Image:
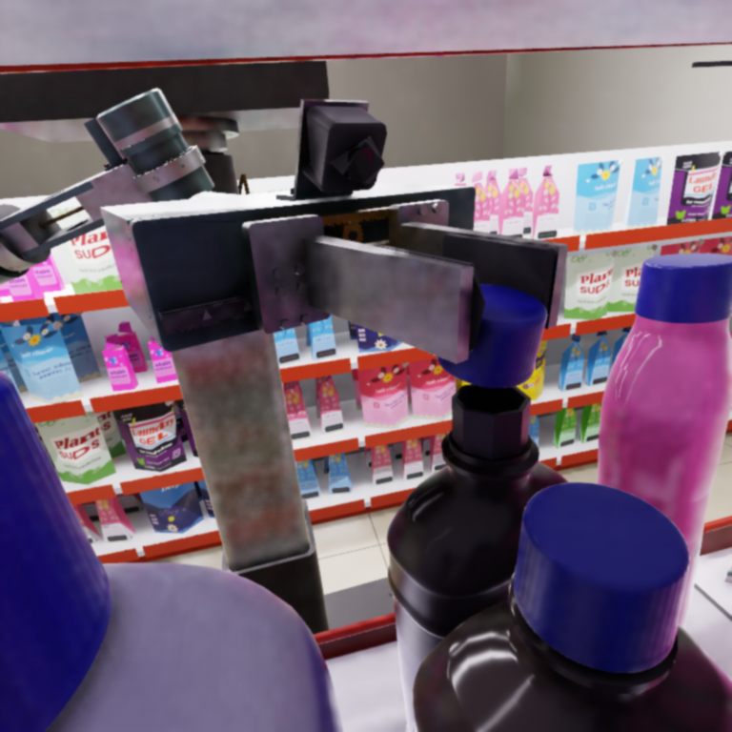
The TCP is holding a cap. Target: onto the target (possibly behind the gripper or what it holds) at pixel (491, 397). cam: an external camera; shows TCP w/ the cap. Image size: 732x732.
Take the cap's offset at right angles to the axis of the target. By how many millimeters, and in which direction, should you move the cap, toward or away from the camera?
2 mm toward the camera
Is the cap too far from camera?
Yes
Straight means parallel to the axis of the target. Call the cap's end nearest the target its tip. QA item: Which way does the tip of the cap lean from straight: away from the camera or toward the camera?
The tip leans 8° away from the camera.
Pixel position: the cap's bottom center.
(483, 360)
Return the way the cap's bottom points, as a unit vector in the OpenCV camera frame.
[-0.05, 0.83, 0.55]
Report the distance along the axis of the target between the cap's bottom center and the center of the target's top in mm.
12 mm
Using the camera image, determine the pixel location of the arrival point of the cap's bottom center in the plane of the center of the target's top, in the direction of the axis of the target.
(482, 394)
